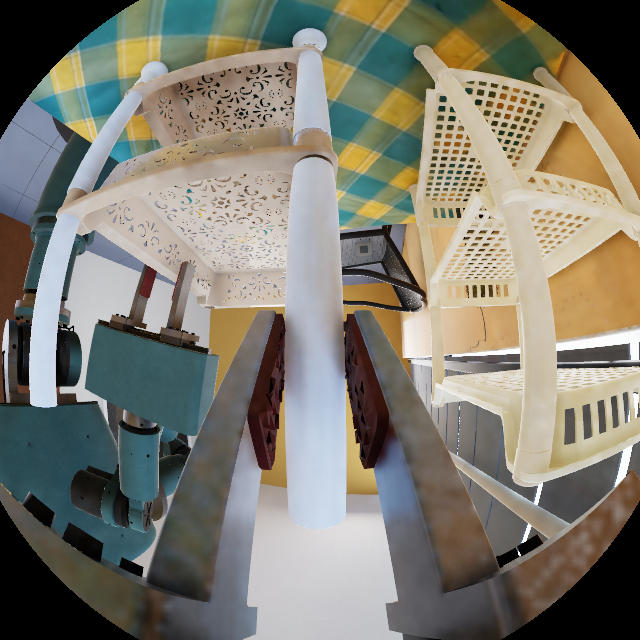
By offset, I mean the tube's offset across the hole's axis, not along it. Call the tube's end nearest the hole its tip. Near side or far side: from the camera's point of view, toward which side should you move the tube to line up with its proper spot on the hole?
Far side
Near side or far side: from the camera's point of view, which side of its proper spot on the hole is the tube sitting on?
Near side
